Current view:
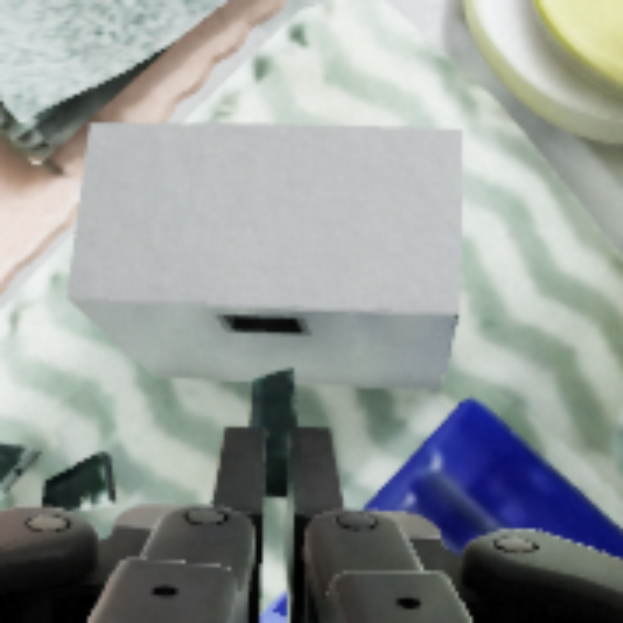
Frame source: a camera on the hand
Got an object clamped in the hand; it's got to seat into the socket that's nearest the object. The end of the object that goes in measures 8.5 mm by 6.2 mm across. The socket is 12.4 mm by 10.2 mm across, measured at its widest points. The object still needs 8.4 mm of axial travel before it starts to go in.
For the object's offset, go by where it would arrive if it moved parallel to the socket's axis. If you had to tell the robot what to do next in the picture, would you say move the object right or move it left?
I'd say move it left.

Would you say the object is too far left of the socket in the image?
No

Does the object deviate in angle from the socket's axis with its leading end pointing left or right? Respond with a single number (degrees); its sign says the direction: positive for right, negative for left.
0.8

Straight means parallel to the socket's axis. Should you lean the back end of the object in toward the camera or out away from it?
away

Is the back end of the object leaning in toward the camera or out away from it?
toward

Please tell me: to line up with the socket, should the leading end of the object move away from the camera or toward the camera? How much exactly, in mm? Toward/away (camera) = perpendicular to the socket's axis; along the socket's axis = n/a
Unclear from this view: somewhere between 8.0 mm toward and 3.0 mm away. I'd look again from closer, or from another side.

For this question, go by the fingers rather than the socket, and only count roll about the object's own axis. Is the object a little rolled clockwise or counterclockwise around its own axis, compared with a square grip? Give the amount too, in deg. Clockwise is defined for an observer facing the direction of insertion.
Hard to tell from this view: probably between 1.0° clockwise and 32.0° counterclockwise. A closer look or another angle would help.

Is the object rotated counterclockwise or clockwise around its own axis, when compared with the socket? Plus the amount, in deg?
Hard to tell from this view: somewhere between 22.0° clockwise and 11.0° counterclockwise. I'd look again from closer, or from another side.
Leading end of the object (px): (281, 374)
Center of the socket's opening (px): (263, 324)
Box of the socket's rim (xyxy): [222, 315, 303, 333]
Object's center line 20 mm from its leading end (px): (272, 488)
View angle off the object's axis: 64.8°
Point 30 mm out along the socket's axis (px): (251, 502)
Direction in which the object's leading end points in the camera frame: [0.06, -0.89, 0.46]
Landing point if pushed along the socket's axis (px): (285, 325)
